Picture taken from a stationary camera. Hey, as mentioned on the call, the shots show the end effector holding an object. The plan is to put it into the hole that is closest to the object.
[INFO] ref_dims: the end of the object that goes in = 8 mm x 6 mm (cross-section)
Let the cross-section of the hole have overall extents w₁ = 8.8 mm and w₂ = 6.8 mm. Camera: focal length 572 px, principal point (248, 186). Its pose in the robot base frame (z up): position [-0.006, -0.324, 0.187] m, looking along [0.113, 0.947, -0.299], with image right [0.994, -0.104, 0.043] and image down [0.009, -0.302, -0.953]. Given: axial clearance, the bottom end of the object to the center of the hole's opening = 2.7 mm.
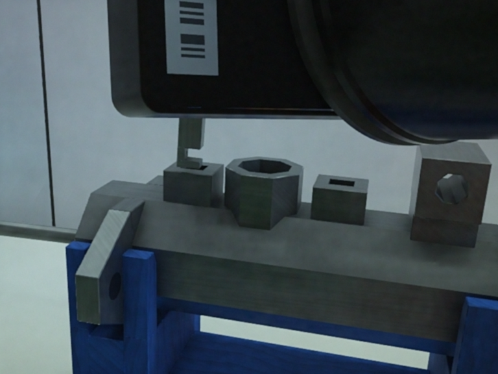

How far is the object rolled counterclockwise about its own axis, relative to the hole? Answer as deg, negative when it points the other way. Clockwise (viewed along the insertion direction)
+6

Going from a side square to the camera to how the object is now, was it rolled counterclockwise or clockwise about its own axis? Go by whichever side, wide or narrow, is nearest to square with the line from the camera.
clockwise

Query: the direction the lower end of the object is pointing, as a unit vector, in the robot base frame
[-0.05, 0.00, -1.00]

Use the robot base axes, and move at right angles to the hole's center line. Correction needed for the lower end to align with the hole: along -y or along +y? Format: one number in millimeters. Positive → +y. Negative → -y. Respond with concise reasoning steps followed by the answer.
Move right ≈ 1.7 mm, along [1.00, -0.01, 0.00]
Move farther from the camera ≈ 8.7 mm, along [0.01, 1.00, 0.00]
y: 1.7 × -0.01 + 8.7 × 1.0 = 8.7 mm
=> +8.7

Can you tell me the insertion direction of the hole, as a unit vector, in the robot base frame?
[0.00, 0.00, -1.00]

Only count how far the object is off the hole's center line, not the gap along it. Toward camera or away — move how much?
8.7 mm away from the camera.

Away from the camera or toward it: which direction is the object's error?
Toward the camera.

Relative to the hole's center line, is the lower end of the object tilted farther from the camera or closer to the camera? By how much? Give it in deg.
0°

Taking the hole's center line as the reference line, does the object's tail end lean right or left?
right

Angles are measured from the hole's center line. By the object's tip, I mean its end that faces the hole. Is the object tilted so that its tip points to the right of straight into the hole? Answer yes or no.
no

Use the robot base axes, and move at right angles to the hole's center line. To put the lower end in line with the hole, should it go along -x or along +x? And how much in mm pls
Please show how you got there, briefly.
Move right ≈ 1.7 mm, along [1.00, -0.01, 0.00]
Move farther from the camera ≈ 8.7 mm, along [0.01, 1.00, 0.00]
x: 1.7 × 1.0 + 8.7 × 0.01 = 1.8 mm
=> +x, 1.8 mm
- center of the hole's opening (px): (194, 166)
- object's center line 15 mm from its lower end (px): (192, 123)
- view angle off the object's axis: 75°
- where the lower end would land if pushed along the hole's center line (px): (189, 173)
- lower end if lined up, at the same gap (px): (194, 159)
